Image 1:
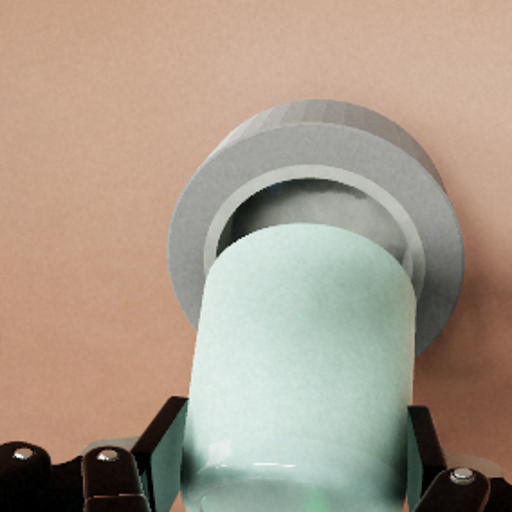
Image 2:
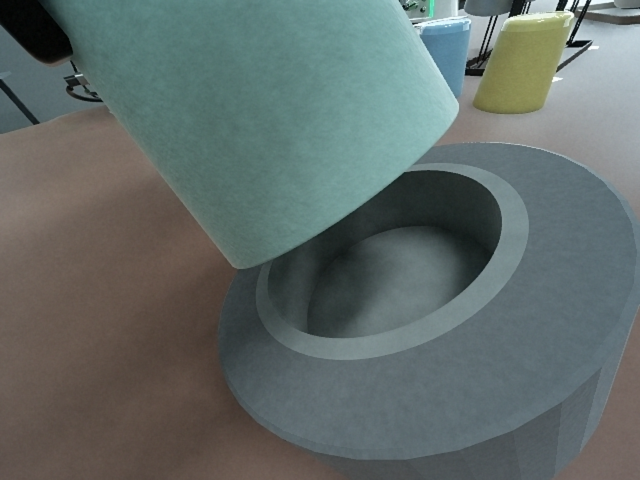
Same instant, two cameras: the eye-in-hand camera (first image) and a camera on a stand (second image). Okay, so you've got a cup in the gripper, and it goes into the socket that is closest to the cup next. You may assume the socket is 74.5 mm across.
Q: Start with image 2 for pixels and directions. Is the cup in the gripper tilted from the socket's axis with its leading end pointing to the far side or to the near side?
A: Near side

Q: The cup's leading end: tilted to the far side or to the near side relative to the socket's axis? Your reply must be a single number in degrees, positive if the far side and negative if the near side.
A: -11

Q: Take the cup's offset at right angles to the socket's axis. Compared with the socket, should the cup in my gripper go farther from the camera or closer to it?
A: It should go closer to the camera.

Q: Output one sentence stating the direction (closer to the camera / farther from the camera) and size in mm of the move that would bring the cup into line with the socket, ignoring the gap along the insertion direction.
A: Move it 3.4 mm closer to the camera.

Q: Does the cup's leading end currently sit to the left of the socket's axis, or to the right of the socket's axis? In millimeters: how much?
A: Left, 2.3 mm

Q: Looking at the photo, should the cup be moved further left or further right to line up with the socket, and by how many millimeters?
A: Further right, 2.3 mm

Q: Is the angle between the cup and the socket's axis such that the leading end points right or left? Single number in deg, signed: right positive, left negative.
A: +7

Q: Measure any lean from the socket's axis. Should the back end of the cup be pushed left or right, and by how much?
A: Right, 7°
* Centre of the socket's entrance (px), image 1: [312, 272]
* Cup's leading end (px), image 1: [309, 308]
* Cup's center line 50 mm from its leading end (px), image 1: [298, 427]
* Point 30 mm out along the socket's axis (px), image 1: [305, 314]
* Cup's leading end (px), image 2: [329, 184]
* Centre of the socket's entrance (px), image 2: [362, 233]
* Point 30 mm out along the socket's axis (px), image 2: [321, 150]
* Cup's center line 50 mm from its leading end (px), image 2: [212, 14]
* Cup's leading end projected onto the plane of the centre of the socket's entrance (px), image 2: [354, 231]
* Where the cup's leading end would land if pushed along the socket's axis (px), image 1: [313, 281]
